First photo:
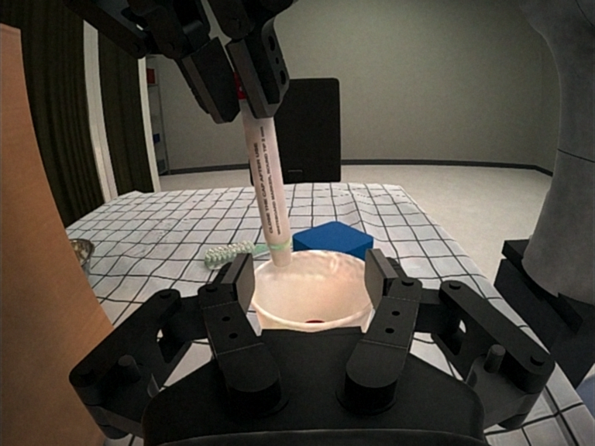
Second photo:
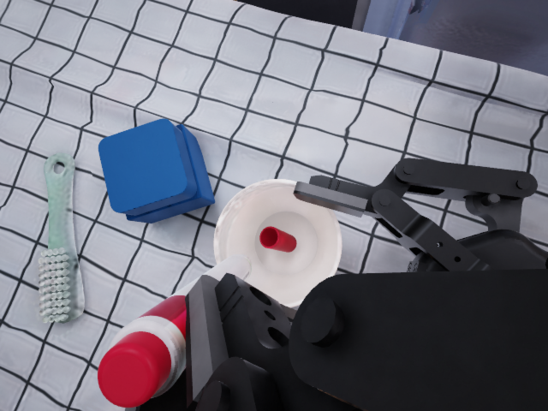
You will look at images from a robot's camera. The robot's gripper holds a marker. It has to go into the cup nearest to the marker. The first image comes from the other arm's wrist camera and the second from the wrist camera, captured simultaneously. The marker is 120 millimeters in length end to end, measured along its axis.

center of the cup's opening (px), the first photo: [313, 281]
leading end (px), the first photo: [282, 262]
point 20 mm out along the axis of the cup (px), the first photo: [312, 249]
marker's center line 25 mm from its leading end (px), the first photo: [275, 224]
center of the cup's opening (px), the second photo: [276, 242]
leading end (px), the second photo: [241, 264]
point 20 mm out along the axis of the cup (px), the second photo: [272, 241]
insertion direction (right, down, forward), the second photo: [0.10, 0.12, 0.99]
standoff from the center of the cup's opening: 5 mm
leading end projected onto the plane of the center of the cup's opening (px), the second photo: [243, 263]
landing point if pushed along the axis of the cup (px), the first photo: [283, 268]
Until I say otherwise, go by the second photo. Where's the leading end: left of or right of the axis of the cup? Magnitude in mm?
19 mm left
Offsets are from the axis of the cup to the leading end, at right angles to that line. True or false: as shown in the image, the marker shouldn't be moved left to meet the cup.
True
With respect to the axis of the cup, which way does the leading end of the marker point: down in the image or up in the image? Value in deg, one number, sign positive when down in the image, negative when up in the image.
-6
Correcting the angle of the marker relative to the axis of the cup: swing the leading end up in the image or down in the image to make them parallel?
down
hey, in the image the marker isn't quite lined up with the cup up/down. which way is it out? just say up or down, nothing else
down
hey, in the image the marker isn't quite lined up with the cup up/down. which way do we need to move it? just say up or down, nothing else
up
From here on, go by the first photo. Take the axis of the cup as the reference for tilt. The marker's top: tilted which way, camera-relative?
Toward the camera.
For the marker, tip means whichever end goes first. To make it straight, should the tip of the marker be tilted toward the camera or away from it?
The tip should be tilted 3° toward the camera.
